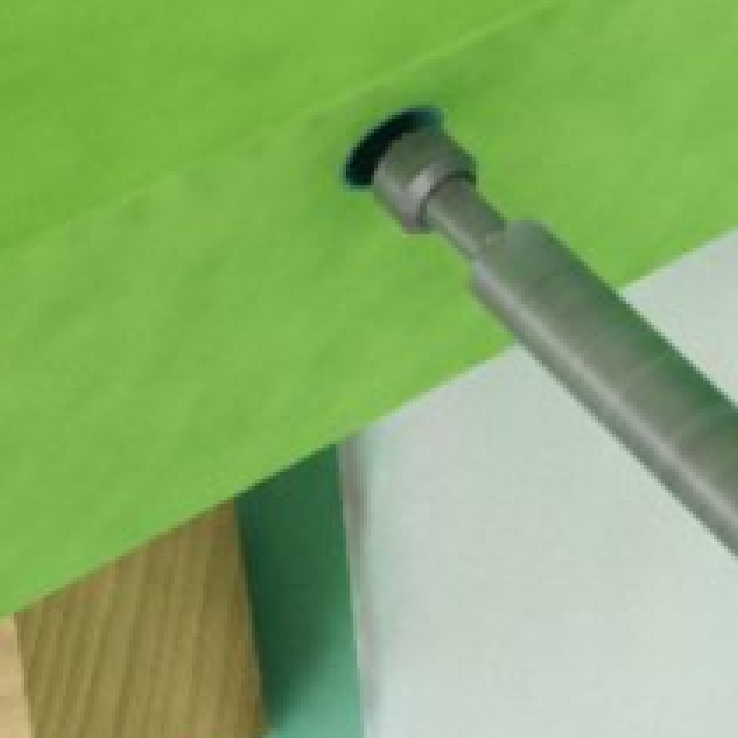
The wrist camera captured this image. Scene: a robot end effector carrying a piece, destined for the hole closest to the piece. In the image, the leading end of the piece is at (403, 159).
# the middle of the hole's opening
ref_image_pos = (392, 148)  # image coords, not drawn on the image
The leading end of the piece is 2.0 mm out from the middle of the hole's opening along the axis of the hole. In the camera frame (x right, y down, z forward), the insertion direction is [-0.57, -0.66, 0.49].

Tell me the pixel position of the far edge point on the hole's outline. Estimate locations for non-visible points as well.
(407, 168)
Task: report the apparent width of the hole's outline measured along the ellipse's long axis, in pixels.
108
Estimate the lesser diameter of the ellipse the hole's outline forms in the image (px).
49
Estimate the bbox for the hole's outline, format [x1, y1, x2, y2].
[346, 110, 438, 186]
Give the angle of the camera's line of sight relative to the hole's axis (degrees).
62.4
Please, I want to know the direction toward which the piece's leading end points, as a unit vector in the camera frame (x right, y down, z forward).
[-0.64, -0.51, 0.58]
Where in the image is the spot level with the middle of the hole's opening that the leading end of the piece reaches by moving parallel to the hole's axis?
(386, 136)
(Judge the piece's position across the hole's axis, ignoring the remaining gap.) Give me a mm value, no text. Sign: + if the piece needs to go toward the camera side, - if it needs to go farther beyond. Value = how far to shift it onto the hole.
-1.8
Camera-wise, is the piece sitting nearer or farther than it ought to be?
nearer
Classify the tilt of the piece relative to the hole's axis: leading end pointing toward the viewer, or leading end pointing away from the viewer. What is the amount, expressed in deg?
7.1 deg away
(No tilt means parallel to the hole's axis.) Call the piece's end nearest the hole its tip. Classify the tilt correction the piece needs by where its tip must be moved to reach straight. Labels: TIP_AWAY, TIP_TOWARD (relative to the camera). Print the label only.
TIP_TOWARD
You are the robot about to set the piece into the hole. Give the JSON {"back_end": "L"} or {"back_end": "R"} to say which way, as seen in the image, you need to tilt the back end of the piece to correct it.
{"back_end": "L"}
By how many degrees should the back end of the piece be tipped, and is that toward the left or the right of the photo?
7.5°, toward the left.
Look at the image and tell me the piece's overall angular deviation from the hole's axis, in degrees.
10.3
